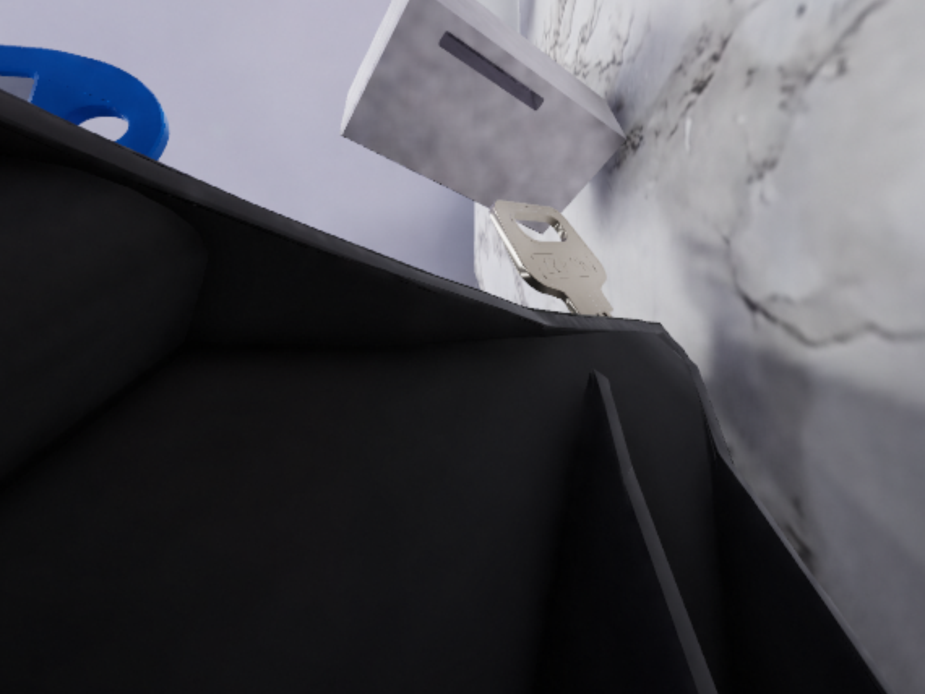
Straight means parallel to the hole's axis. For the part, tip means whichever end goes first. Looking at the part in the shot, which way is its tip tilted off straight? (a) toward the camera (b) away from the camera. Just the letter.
a

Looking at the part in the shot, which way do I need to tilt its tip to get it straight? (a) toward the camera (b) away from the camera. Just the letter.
b

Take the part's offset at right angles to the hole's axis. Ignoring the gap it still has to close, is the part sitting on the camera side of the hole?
No

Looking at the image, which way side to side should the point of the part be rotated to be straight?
Right

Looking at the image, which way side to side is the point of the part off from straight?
Left

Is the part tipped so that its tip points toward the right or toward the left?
Its tip points toward the left.
